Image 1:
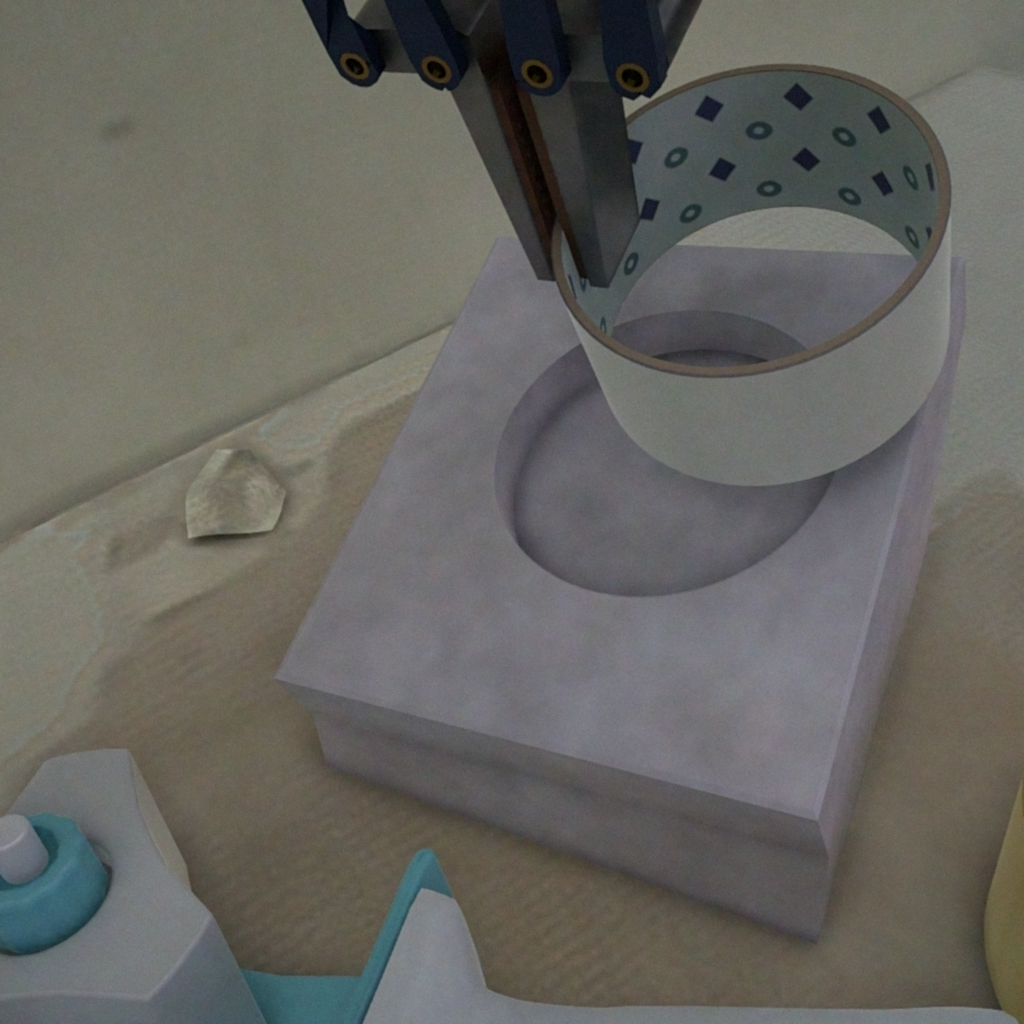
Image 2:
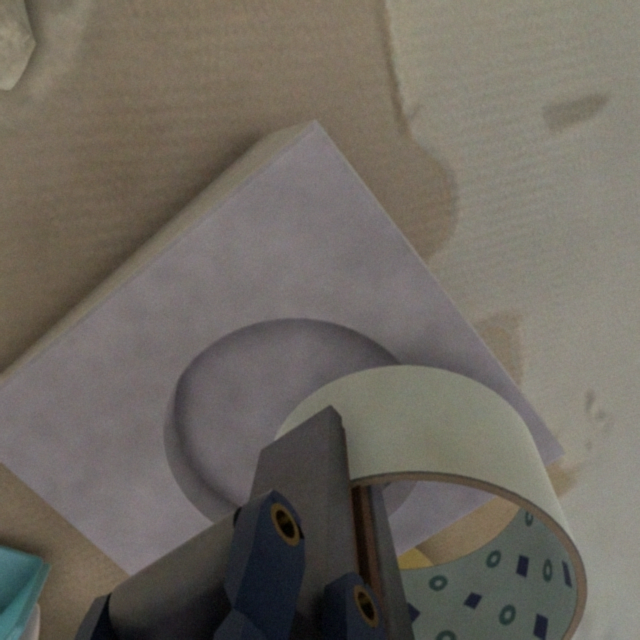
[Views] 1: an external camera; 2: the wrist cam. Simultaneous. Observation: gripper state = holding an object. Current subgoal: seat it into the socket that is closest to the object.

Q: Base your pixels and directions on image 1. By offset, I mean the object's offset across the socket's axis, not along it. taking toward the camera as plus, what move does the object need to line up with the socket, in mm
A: +9.9 mm
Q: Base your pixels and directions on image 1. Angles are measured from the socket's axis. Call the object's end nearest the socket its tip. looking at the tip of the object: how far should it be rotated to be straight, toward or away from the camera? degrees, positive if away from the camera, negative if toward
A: -7°
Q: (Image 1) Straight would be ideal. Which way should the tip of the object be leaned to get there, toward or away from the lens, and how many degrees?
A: Toward the lens, 7°
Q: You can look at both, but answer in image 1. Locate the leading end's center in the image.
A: [767, 334]
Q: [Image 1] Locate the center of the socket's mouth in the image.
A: [660, 442]
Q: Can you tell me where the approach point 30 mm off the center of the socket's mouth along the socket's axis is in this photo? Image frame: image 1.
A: [632, 363]
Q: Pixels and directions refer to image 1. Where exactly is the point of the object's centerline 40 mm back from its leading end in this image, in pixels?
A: [743, 223]
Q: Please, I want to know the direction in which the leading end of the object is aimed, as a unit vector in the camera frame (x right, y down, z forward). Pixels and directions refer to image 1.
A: [0.30, 0.45, 0.84]
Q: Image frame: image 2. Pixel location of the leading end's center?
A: [400, 479]
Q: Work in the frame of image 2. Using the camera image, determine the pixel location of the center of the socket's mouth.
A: [296, 442]
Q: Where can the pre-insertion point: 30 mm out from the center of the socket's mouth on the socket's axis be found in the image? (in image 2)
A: [291, 499]
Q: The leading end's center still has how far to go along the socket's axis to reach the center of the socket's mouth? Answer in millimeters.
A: 15.7 mm
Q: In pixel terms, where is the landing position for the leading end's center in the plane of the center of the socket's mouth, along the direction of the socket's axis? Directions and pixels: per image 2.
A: [395, 450]
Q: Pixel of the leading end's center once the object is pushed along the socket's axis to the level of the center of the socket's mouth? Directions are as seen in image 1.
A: [776, 377]
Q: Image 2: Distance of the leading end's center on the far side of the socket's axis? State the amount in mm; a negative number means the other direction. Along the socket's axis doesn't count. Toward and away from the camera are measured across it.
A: 5.2
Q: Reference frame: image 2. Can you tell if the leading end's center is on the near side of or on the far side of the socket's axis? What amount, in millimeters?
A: far side, 5.2 mm
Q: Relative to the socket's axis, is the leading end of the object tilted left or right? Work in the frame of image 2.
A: right
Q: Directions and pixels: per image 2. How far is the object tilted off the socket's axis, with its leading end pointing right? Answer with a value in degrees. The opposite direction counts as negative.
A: 3
